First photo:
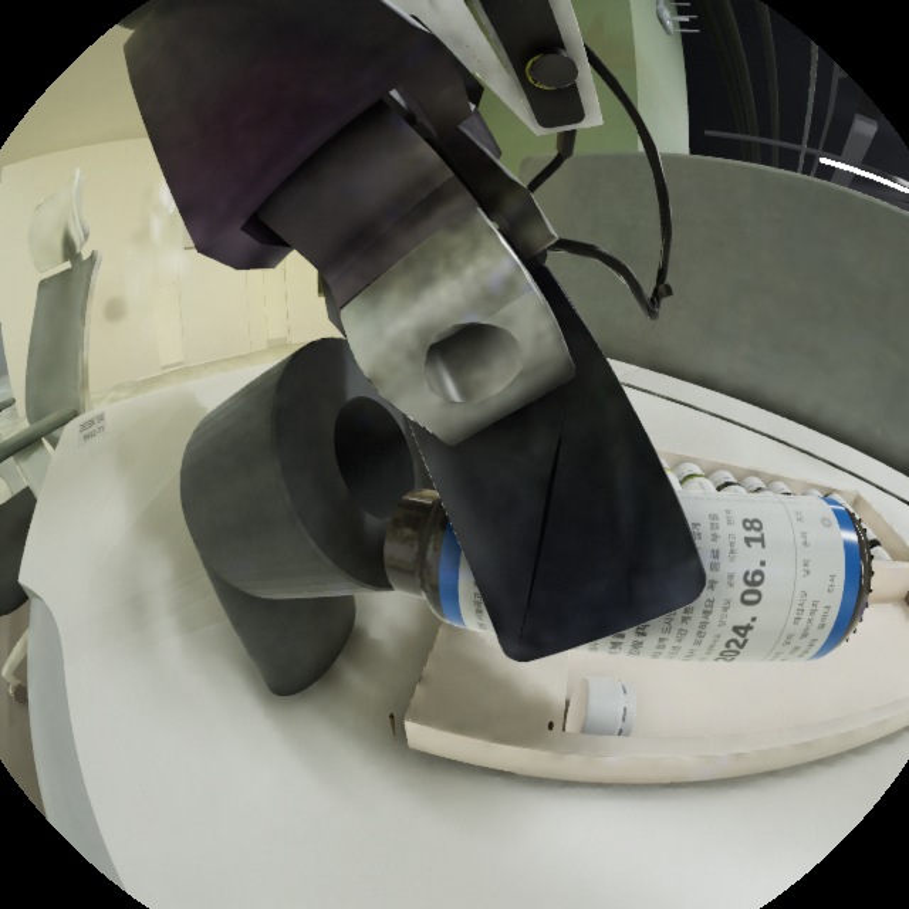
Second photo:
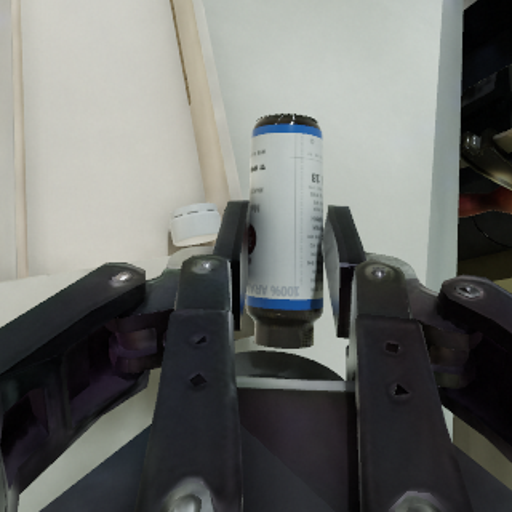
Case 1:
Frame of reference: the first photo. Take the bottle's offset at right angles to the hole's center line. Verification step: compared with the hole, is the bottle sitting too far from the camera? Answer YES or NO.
NO
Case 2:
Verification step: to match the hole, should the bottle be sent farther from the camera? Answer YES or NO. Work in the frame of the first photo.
YES
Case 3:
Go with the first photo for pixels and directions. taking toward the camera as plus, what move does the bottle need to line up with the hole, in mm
-7 mm
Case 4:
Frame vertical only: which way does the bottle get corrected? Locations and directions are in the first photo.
Toward the top
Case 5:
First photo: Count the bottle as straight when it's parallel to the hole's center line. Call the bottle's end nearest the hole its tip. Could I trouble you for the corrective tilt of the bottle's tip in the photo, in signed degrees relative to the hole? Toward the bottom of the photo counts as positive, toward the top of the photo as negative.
+19°
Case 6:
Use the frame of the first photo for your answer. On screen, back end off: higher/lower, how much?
Lower, 19°
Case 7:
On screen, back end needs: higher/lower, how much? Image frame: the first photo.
Higher, 19°
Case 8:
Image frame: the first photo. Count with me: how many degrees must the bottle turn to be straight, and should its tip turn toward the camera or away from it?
2 degrees, toward the camera.
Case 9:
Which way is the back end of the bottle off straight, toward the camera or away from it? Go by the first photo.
Toward the camera, by 2°.
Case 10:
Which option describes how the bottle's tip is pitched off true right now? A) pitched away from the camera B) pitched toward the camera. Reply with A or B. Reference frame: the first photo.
A
